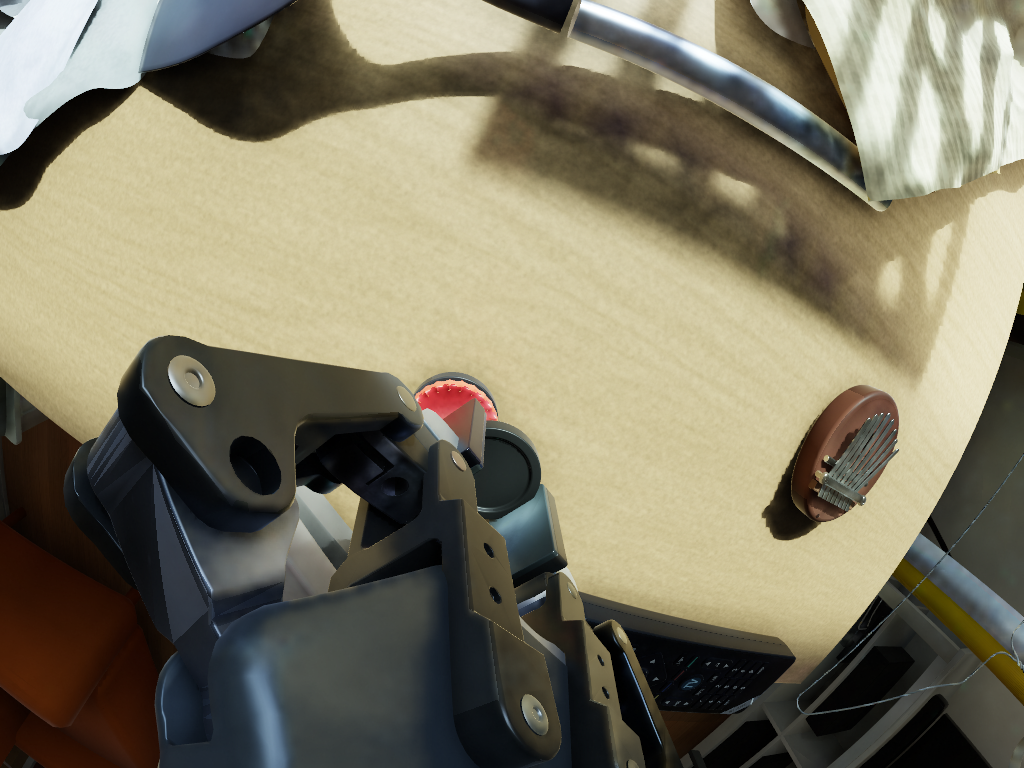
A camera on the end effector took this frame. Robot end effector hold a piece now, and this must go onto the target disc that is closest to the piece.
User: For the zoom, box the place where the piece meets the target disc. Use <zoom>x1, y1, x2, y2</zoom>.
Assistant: <zoom>370, 320, 620, 570</zoom>
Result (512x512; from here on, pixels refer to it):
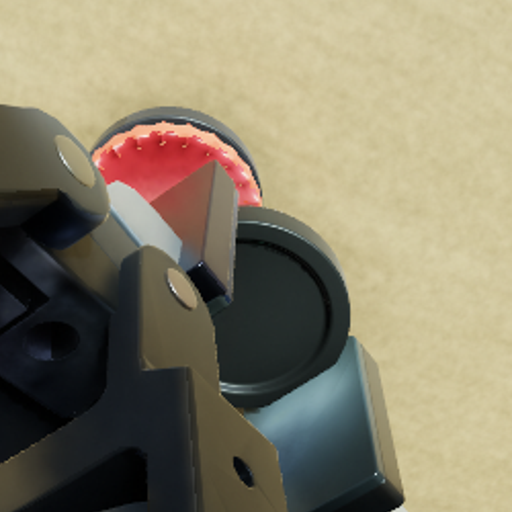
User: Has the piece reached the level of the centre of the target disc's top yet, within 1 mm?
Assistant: No
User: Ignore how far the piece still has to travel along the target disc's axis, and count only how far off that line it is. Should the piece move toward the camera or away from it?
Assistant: toward
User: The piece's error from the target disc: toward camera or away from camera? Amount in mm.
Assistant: Away from camera, 8 mm.
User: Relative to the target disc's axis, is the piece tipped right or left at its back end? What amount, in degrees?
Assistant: Left, 4 degrees
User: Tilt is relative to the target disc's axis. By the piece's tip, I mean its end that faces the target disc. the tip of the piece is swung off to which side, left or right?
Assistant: right
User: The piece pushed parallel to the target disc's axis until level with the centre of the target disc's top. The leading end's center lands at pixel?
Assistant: [241, 273]
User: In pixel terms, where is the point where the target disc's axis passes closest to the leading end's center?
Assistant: [162, 251]
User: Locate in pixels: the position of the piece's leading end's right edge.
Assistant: [347, 302]
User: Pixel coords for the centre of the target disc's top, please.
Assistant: [165, 227]
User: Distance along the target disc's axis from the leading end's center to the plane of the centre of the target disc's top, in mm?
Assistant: 10 mm
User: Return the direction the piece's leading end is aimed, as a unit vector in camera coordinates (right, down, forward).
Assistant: [-0.02, -0.28, 0.96]
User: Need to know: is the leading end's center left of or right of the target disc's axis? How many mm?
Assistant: Right, 13 mm
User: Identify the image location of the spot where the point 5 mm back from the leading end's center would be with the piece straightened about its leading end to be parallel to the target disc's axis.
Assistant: [245, 314]
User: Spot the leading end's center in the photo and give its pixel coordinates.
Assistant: [244, 300]
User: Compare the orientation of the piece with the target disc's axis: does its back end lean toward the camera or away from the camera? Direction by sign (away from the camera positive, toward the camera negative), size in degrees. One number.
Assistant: 1
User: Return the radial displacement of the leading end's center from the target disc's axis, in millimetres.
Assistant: 15 mm
